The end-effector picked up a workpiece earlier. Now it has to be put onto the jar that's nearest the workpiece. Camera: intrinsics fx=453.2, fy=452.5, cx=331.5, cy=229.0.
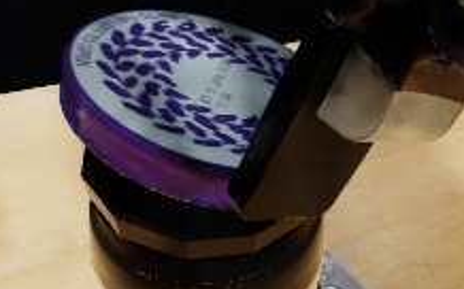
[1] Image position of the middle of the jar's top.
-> (209, 147)
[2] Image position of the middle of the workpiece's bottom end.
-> (219, 113)
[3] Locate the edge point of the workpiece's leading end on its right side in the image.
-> (343, 138)
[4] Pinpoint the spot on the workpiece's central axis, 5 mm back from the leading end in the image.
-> (223, 96)
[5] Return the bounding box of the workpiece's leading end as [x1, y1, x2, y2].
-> [59, 41, 346, 212]
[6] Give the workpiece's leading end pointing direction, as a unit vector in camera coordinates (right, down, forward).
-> [-0.35, 0.67, 0.65]
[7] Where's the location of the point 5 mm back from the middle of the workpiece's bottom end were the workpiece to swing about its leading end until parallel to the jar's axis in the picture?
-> (218, 96)
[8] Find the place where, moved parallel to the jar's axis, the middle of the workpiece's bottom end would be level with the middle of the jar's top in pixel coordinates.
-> (220, 144)
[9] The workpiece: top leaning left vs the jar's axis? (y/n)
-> no
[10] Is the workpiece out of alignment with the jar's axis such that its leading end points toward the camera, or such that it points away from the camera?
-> toward
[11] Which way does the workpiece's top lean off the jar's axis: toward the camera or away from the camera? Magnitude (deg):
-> away, 5 degrees
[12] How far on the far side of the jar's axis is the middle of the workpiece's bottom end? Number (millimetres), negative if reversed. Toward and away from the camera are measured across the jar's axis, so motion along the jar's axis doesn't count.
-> 1
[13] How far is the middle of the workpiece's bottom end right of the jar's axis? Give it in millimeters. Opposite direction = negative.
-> 3
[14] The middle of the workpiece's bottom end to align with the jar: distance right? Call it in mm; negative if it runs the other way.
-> -3
